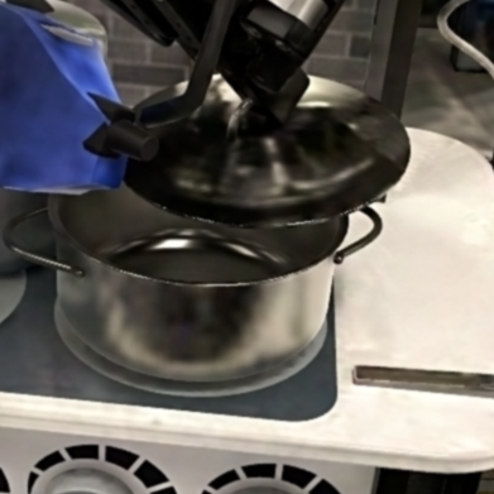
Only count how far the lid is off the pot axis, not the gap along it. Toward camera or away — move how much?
13.6 mm toward the camera.
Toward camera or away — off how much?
13.6 mm away from the camera.
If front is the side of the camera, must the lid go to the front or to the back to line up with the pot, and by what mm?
To the front, 13.6 mm.
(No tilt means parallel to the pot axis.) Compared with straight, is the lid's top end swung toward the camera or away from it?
The top end is swung toward the camera.
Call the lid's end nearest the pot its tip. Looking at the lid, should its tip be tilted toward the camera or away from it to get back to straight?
toward
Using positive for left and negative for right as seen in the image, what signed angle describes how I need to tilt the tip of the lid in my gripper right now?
4°
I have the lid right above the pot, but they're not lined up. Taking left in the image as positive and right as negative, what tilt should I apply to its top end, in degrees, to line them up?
-4°
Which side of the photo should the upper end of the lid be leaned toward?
The right.
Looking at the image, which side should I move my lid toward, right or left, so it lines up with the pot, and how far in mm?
Left, 22.4 mm
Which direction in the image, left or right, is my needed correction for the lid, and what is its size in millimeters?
Left, 22.4 mm
